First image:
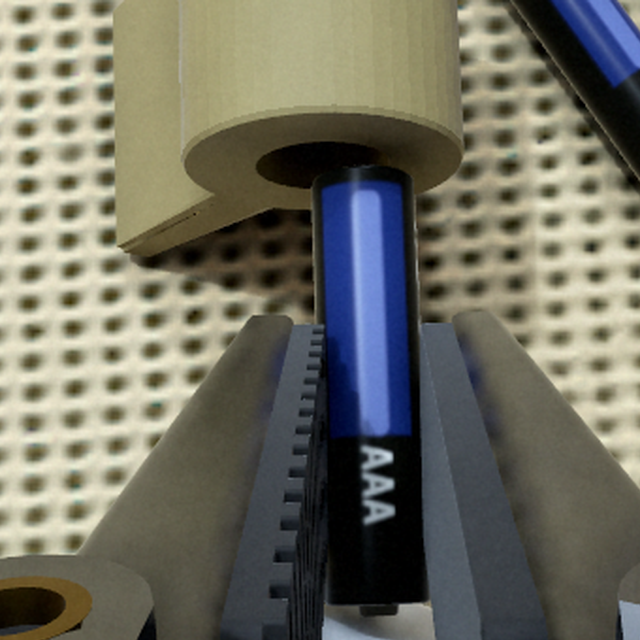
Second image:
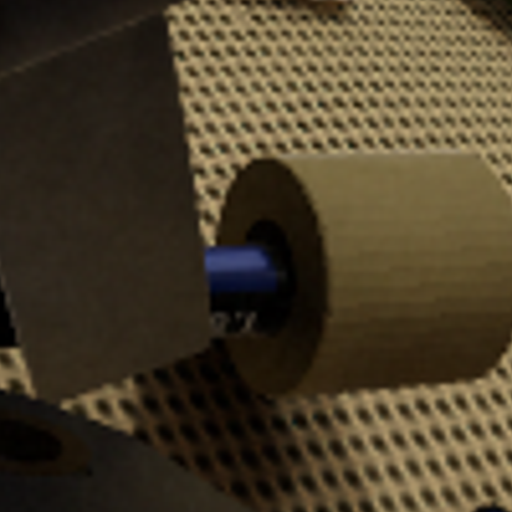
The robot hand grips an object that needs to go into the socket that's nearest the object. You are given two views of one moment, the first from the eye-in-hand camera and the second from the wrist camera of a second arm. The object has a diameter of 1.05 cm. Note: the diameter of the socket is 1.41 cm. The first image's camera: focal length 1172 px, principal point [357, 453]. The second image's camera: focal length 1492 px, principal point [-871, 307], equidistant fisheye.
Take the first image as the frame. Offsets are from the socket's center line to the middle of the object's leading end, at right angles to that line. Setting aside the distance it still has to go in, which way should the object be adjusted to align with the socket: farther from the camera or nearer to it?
Farther
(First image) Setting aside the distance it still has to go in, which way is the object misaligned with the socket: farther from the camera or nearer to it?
Nearer
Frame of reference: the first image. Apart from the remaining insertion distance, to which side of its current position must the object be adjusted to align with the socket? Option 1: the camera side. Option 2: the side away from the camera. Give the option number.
2
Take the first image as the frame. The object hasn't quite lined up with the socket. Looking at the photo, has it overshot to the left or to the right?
It has overshot to the right.
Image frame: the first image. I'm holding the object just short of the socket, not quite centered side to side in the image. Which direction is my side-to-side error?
Rightward.
